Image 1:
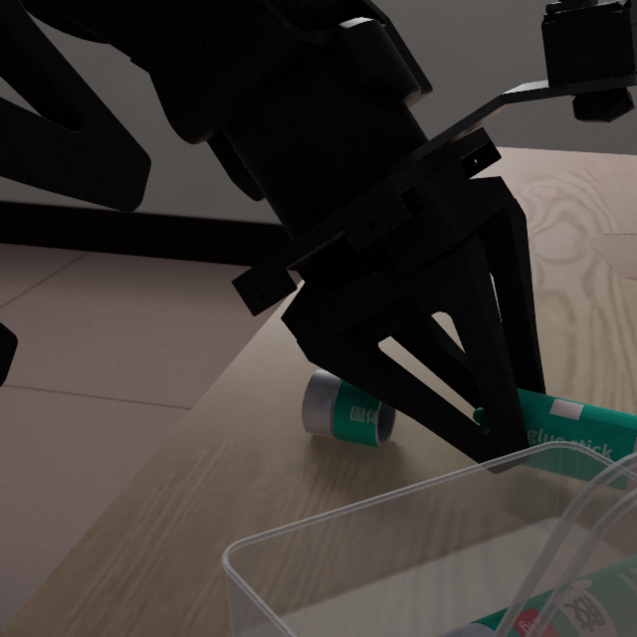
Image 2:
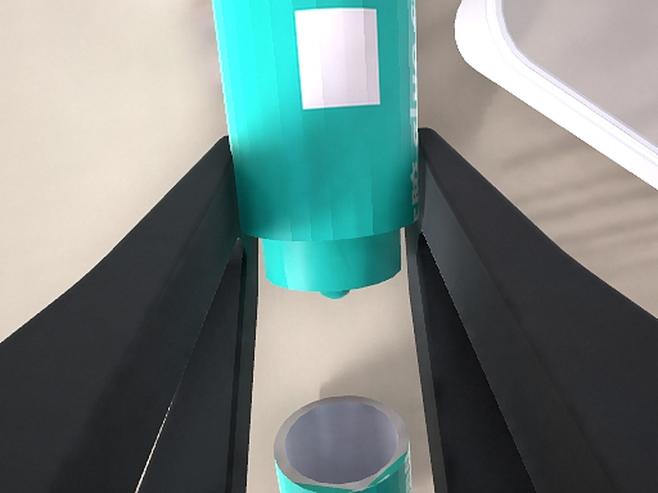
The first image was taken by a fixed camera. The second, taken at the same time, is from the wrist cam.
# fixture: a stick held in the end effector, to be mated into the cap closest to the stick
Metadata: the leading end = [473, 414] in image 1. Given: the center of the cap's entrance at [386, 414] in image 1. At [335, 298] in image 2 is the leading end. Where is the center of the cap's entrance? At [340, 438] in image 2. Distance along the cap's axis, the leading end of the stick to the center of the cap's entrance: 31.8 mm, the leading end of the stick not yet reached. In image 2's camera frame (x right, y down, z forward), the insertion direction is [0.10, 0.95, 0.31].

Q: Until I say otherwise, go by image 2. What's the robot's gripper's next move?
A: Swing the stick's back end 3° towards the camera, pivoting on its leading end. Shift the stick 1.5 mm left and 7.3 mm away from the camera. Then push it straight in.
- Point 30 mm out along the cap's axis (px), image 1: [467, 429]
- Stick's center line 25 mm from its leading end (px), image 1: [544, 430]
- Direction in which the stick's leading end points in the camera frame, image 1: [-0.91, -0.19, 0.36]
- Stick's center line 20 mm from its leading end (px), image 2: [325, 162]
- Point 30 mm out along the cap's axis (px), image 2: [324, 290]
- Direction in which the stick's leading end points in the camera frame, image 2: [0.07, 0.96, 0.27]
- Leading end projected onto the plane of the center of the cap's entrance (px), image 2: [352, 467]
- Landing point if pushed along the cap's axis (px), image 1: [386, 398]

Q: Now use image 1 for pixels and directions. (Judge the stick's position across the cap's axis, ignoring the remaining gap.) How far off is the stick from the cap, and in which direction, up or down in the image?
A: 5.7 mm up

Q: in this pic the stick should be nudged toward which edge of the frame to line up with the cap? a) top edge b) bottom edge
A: b
